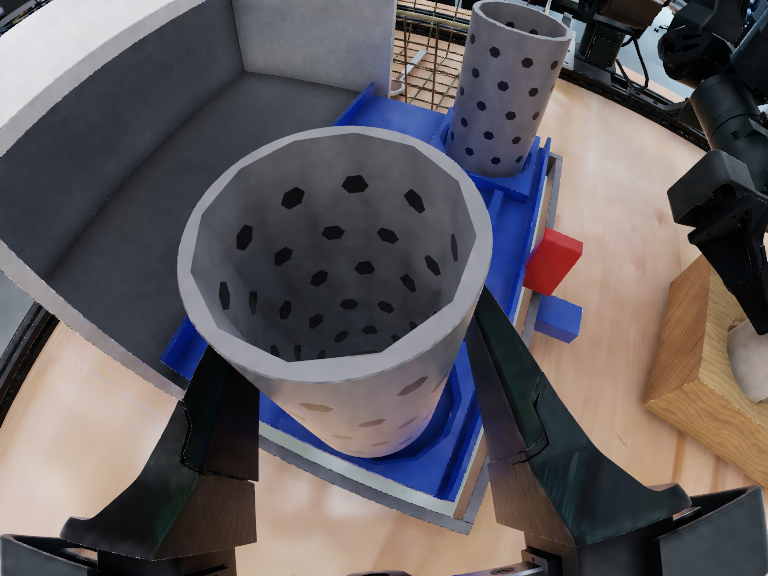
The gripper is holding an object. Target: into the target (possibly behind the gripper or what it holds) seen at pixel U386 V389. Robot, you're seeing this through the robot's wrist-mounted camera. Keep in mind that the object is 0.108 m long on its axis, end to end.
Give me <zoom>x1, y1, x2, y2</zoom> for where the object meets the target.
<zoom>160, 180, 540, 560</zoom>
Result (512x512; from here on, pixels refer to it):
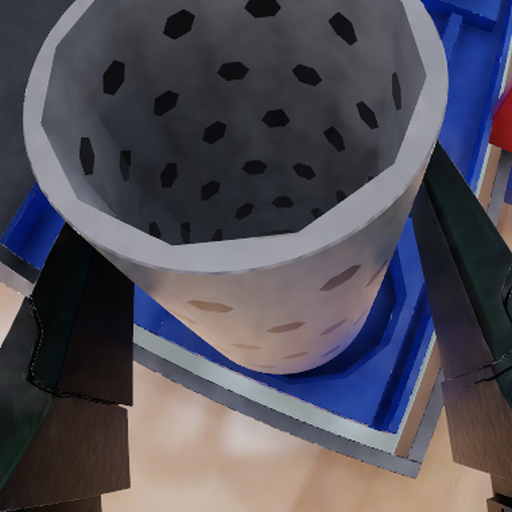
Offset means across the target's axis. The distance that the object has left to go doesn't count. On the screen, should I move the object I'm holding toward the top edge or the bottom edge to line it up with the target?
top
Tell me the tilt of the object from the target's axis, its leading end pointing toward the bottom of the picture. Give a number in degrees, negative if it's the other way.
1
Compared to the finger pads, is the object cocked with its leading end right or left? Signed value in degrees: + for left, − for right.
0
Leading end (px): (280, 282)
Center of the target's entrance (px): (305, 282)
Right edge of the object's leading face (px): (373, 281)
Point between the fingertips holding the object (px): (256, 149)
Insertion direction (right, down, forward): [-0.04, 0.50, 0.87]
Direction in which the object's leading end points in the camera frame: [0.03, 0.51, 0.86]
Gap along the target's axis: 7.0 mm
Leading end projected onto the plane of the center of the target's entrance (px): (280, 288)
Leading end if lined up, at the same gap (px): (306, 277)
